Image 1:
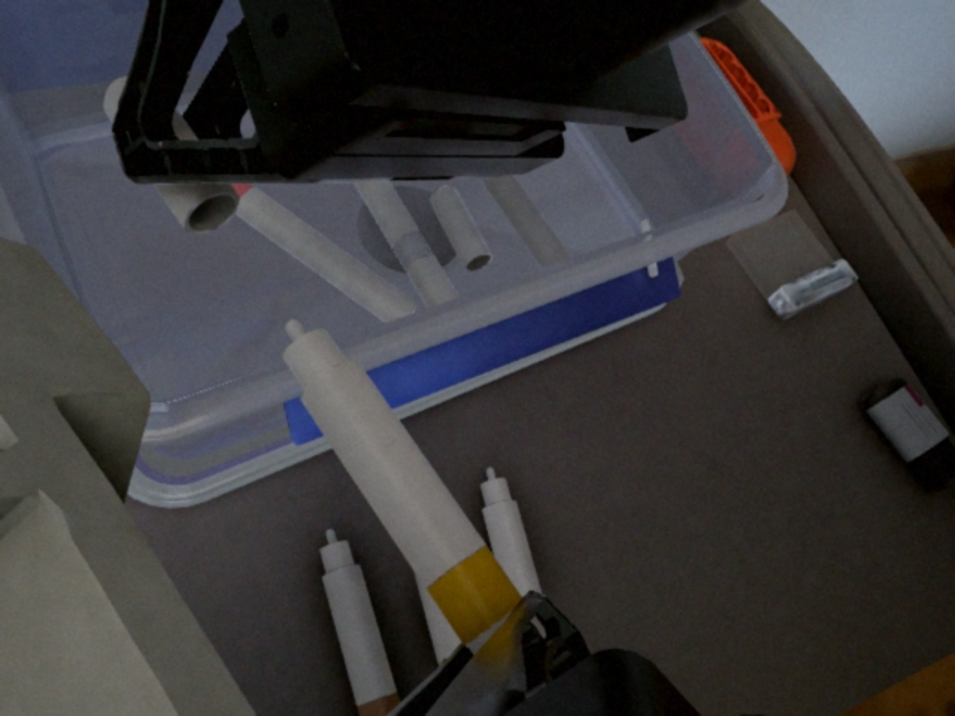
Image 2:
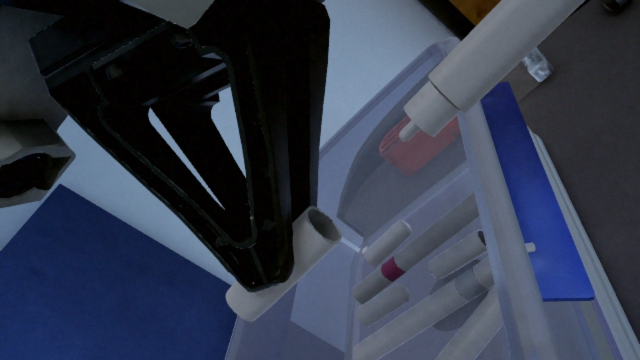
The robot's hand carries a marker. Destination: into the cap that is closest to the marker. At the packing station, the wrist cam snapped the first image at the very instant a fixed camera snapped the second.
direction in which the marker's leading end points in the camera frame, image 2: [-0.64, 0.66, 0.39]
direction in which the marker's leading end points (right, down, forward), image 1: [-0.58, -0.78, 0.24]
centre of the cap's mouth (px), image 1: [212, 213]
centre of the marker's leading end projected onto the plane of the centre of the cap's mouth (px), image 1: [209, 208]
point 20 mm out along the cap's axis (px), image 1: [260, 282]
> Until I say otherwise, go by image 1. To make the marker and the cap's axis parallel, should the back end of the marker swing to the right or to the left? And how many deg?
1° right
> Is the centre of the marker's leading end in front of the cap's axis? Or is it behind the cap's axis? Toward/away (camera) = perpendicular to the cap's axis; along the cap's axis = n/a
in front
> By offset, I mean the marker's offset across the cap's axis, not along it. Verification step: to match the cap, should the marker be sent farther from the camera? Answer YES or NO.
YES
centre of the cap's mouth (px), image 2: [323, 224]
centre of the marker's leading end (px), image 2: [400, 139]
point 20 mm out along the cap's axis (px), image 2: [374, 175]
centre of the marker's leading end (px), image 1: [289, 321]
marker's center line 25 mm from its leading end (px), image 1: [354, 418]
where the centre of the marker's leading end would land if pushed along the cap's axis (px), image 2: [317, 221]
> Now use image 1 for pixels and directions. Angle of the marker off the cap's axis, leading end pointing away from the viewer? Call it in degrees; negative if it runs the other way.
1
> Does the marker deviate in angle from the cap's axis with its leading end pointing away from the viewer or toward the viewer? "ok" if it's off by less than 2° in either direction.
ok
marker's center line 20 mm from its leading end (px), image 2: [461, 79]
